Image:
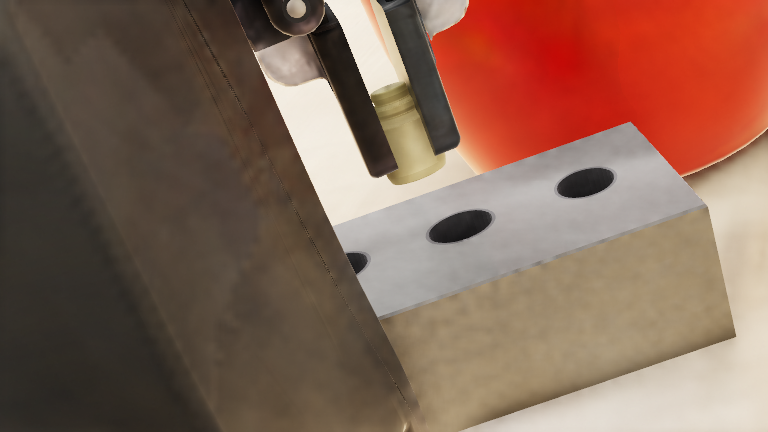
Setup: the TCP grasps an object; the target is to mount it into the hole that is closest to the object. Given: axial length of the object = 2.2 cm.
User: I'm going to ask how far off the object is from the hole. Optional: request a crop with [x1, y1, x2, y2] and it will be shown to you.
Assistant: [290, 40, 570, 320]
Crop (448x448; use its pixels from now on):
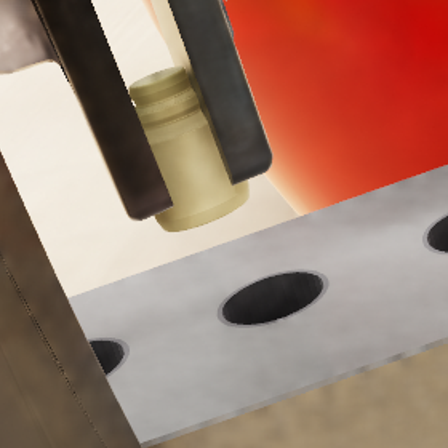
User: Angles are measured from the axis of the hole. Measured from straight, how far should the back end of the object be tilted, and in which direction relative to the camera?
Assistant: 8°, toward the camera
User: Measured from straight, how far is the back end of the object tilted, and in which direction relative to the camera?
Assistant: 8°, away from the camera
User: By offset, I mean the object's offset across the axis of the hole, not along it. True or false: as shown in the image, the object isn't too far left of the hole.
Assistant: False
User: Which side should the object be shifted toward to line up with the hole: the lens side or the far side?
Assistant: the lens side
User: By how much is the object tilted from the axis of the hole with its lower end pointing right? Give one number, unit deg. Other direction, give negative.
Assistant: +1
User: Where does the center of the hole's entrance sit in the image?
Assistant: (272, 298)
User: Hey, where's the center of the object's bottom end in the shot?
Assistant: (206, 215)
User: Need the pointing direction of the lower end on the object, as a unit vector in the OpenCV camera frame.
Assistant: [0.34, 0.89, 0.30]
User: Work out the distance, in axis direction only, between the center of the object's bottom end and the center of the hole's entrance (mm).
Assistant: 13 mm
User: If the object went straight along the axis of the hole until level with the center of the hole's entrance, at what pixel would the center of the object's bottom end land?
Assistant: (232, 287)
